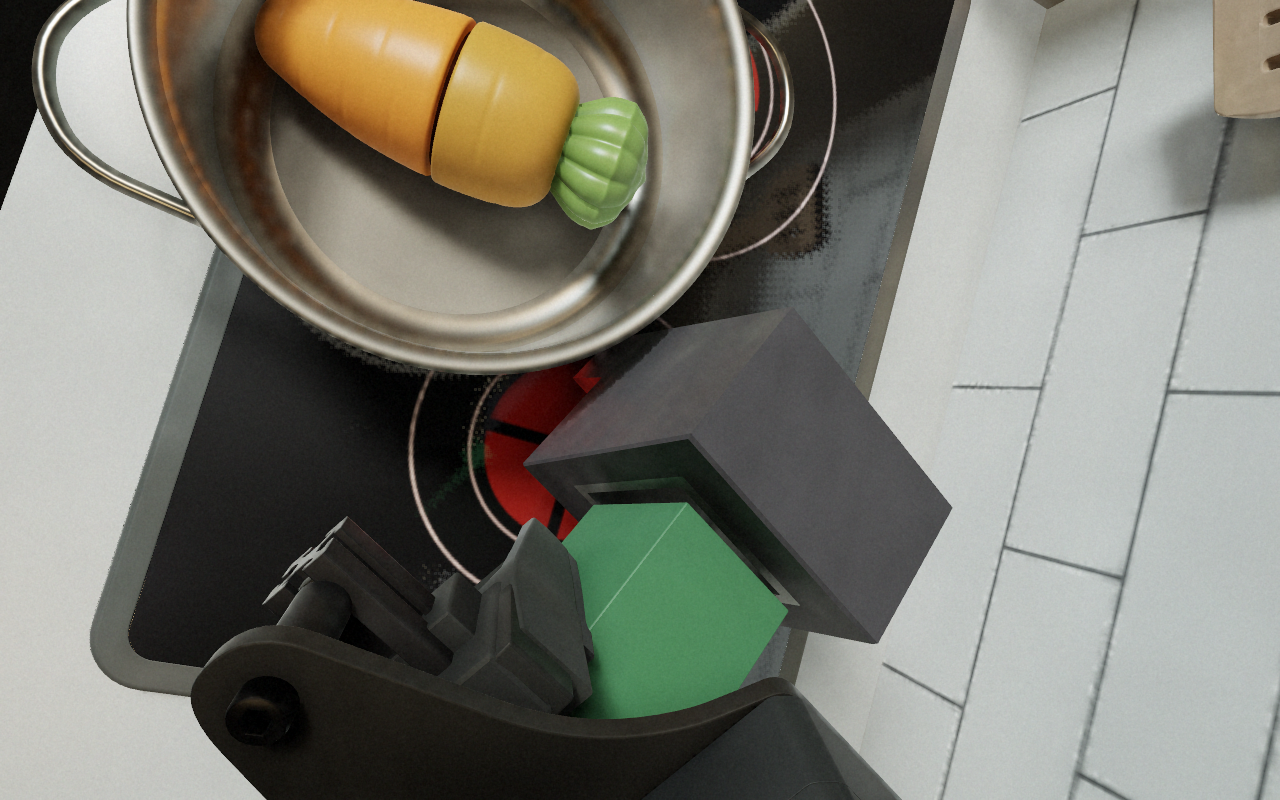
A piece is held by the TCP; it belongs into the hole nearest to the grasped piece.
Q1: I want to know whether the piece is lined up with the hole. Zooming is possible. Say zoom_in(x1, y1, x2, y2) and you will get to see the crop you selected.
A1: zoom_in(520, 380, 900, 760)
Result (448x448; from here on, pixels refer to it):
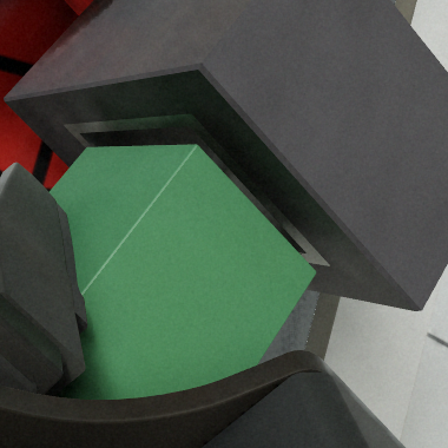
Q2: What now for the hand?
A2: Shift the piece 3 mm to the left and 6 mm away from the viewer. Then slide it straight in.
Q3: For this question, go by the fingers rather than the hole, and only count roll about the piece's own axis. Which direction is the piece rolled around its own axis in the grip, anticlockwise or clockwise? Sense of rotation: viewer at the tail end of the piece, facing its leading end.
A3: Anticlockwise
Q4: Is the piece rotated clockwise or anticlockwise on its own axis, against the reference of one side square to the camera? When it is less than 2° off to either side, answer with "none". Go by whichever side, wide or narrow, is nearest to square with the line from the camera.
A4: Clockwise
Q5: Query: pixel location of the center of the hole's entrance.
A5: (182, 188)
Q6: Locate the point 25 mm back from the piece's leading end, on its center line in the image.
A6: (90, 338)
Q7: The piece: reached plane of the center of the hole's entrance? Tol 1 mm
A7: No
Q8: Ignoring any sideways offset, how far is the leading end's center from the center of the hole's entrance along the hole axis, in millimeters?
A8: 3 mm
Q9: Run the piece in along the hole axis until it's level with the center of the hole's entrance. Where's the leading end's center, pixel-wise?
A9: (203, 187)
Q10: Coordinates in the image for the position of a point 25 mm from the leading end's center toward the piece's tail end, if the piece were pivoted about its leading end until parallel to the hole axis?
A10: (91, 338)
